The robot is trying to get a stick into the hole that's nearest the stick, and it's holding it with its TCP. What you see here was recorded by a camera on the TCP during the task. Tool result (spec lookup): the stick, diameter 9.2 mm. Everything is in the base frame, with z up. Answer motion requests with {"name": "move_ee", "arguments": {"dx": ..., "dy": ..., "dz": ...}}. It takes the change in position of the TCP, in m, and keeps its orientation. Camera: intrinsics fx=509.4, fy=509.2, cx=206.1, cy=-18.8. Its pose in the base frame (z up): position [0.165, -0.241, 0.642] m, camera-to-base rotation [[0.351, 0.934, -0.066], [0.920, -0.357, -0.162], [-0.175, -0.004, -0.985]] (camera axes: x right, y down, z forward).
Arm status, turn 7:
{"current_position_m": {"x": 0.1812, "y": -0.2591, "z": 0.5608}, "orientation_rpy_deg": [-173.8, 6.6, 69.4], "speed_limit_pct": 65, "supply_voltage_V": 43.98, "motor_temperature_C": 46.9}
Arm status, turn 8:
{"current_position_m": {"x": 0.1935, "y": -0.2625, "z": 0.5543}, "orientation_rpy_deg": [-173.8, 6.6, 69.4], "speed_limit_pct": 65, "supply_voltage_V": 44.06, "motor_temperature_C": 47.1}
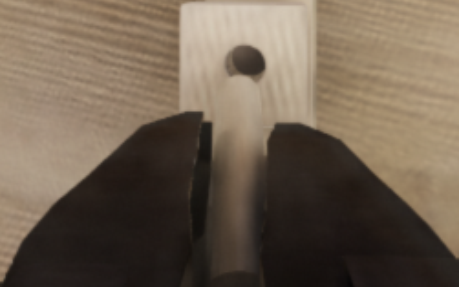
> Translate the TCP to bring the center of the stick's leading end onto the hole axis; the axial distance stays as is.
{"name": "move_ee", "arguments": {"dx": -0.0040, "dy": 0.0019, "dz": 0.0000}}
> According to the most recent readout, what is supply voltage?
44.06 V
